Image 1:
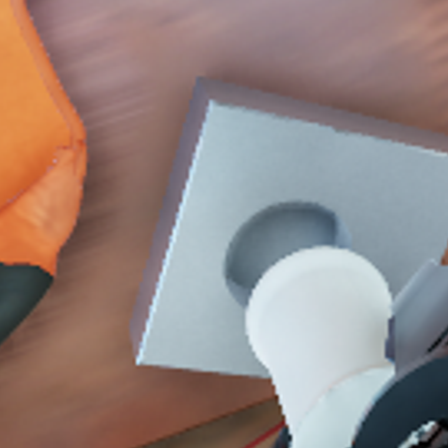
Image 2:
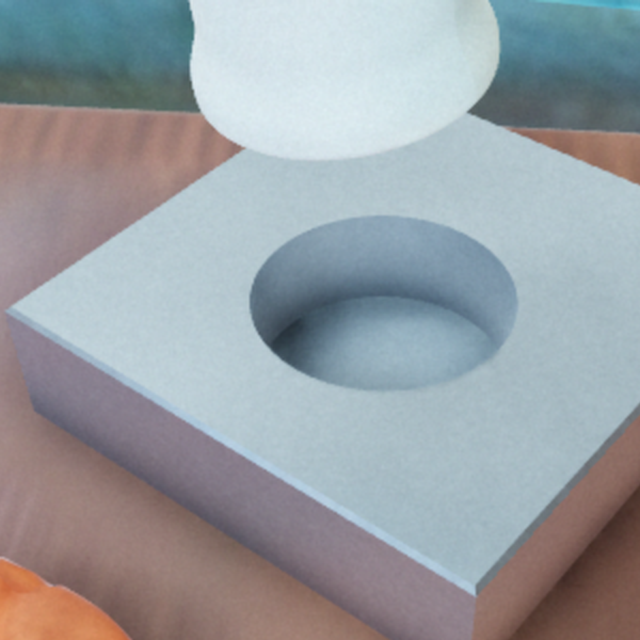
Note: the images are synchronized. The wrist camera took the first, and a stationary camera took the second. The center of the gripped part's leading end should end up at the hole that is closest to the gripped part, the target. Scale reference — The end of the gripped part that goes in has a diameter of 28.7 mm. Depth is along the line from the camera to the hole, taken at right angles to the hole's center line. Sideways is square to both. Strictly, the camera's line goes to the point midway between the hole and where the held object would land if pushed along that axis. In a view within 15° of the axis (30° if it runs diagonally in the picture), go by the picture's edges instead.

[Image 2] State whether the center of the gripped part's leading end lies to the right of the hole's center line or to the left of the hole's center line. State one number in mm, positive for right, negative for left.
-3.6
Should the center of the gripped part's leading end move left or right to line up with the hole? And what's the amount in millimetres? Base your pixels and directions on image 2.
3.6 mm right
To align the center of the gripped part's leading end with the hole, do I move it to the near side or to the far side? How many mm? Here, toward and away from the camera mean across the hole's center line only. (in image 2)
0.1 mm to the far side
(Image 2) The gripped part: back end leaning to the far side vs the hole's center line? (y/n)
No
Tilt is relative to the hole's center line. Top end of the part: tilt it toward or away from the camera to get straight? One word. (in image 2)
away
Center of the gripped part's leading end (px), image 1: (318, 313)
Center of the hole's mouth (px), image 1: (289, 261)
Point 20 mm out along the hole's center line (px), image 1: (314, 308)
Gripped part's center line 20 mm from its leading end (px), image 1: (341, 362)
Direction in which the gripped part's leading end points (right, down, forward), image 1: [-0.21, -0.40, 0.89]
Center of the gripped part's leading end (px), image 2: (347, 72)
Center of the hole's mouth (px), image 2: (383, 297)
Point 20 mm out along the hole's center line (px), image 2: (385, 139)
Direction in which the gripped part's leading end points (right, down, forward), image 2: [0.12, 0.62, 0.78]
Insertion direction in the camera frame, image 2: [-0.01, 0.64, 0.77]
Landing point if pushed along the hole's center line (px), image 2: (350, 297)
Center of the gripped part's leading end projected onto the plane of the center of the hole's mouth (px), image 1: (283, 249)
